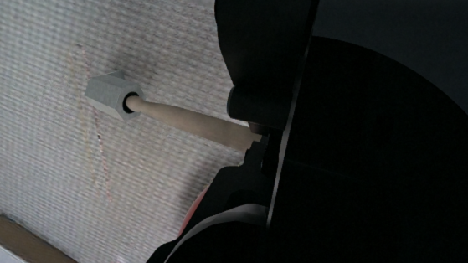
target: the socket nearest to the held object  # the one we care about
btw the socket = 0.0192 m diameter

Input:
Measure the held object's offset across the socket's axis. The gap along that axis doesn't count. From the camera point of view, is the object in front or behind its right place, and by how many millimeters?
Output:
In front, 5.5 mm
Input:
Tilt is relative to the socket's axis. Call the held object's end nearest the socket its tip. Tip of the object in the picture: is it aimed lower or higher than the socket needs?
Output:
lower
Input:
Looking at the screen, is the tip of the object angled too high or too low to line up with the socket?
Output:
Too low
